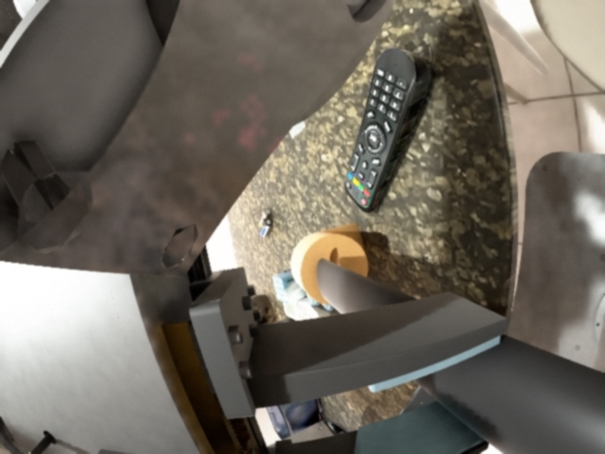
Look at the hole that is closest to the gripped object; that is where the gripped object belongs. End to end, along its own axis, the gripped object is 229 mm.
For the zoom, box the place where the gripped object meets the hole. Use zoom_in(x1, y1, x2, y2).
zoom_in(270, 230, 380, 340)
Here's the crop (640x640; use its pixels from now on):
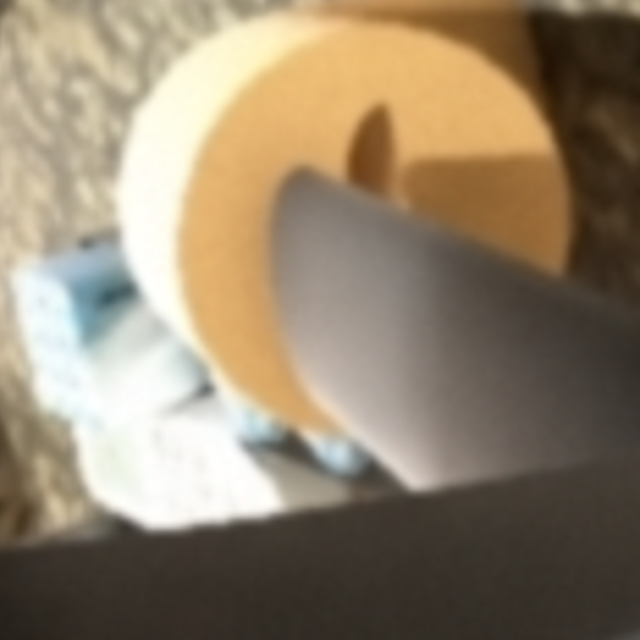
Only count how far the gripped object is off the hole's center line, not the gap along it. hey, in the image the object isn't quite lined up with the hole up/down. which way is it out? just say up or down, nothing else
down
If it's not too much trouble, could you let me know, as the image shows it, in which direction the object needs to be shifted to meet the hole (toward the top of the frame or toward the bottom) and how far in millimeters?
Toward the top of the frame, 7.2 mm
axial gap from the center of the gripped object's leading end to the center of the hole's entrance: 7.2 mm
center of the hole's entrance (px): [380, 236]
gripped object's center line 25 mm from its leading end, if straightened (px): [354, 336]
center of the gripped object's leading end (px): [300, 298]
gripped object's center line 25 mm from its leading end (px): [351, 336]
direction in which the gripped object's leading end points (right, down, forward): [-0.20, -0.02, 0.98]
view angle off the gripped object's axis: 20°
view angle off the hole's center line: 22°
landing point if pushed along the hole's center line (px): [287, 288]
